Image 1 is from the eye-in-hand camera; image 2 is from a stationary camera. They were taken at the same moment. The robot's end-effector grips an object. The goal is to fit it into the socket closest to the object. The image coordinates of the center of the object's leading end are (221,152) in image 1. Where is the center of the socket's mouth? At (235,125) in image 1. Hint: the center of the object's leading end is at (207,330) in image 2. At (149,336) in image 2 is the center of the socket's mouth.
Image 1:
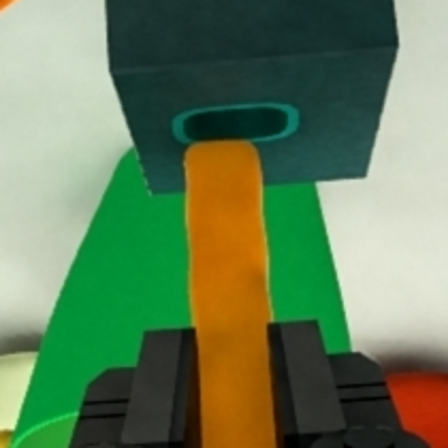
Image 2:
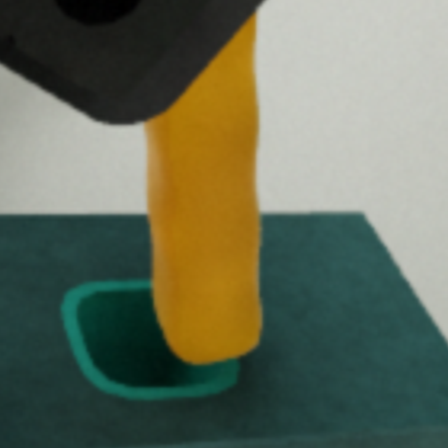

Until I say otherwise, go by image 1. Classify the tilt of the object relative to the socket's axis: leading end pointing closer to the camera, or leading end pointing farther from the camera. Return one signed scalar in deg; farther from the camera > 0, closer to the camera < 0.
+13
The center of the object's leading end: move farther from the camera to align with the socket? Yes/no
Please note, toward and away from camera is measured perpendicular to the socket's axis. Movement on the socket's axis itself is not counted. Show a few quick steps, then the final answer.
Image 1: leading end at (221,152), socket at (235,125)
Image 2: leading end at (207,330), socket at (149,336)
Let g be the gap along the axis, d the offset away from image 1's camera, and s the offset to the right in image 1
s ≈ -2.5 mm
In image 1 it looks 4.0 mm out along the axis: 0.94 g + 0.35 d = 4.0
In image 2 it looks 5.4 mm across the axis (right is positive): 0.93 d - 0.36 s = 5.4
Solving: g = 2.5 mm, d = 4.8 mm
Final answer: No
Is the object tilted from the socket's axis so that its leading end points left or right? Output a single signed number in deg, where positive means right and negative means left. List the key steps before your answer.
Leading end at (221,152)
30 mm back along its center line: (232,335)
If it were straight, that would be at (235,348)
The difference has a component of 2.4 px left
At about 7.03 px/mm, that's 2.4 / 7.03 = 0.3 mm
Its back end leans asin(0.3 / 30) = 1° that way, so its leading end points right
Final answer: +1
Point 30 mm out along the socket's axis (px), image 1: (251,323)
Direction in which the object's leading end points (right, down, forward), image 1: [-0.06, -0.88, 0.48]
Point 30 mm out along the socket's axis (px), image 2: (203,65)
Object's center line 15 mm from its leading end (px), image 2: (202,205)
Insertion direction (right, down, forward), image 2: [-0.22, 0.83, 0.51]
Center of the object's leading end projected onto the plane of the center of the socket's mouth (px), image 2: (203,350)
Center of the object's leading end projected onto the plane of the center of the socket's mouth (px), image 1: (219,137)
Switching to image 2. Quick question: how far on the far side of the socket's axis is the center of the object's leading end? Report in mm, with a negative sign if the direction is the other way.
-0.5
